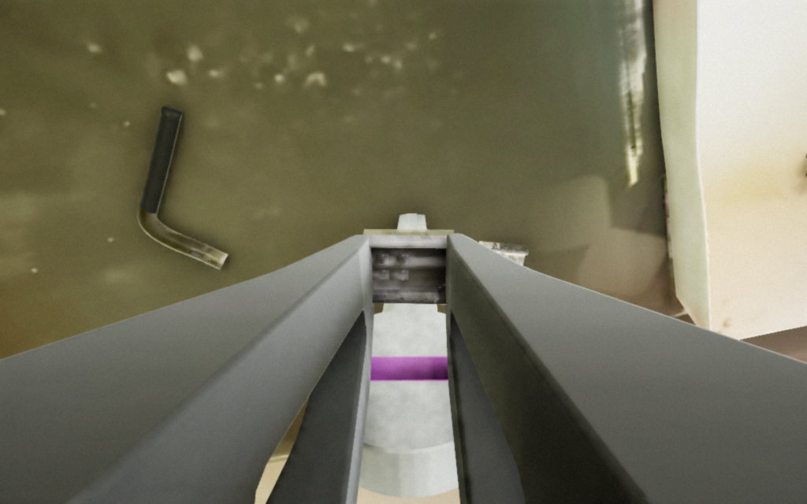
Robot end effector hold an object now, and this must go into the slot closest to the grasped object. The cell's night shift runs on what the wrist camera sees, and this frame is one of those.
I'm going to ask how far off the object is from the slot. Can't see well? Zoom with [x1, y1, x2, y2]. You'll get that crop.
[270, 170, 550, 450]
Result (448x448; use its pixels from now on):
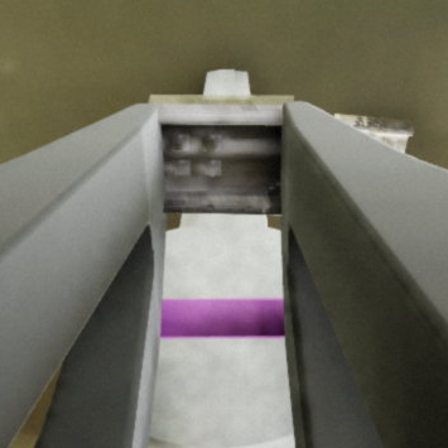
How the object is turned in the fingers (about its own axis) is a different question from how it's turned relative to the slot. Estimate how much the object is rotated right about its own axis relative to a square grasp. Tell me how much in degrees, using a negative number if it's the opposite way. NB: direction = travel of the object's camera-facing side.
-3
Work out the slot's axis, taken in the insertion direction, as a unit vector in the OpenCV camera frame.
[0.03, 0.86, 0.52]
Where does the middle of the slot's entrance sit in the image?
x=221, y=317
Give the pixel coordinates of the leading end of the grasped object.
x=223, y=207
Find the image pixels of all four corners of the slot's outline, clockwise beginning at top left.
x=153, y=300, x=290, y=299, x=293, y=336, x=148, y=336
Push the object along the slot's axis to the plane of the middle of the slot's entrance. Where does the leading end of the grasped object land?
x=227, y=330
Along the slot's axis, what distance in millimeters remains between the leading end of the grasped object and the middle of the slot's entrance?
18.6 mm
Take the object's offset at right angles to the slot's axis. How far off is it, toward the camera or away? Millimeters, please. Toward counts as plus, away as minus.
+2.3 mm
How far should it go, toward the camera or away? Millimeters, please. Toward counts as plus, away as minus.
-2.3 mm
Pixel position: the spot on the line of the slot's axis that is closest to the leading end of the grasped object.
x=216, y=196
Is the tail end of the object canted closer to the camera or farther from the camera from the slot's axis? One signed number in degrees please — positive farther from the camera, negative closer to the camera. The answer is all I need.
1
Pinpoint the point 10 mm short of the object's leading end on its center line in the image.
x=221, y=130
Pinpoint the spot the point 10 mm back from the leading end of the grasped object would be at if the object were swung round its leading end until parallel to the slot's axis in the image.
x=221, y=131
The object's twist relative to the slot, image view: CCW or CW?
CW
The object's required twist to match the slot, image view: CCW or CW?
CCW
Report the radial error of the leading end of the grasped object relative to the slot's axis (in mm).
2.4 mm
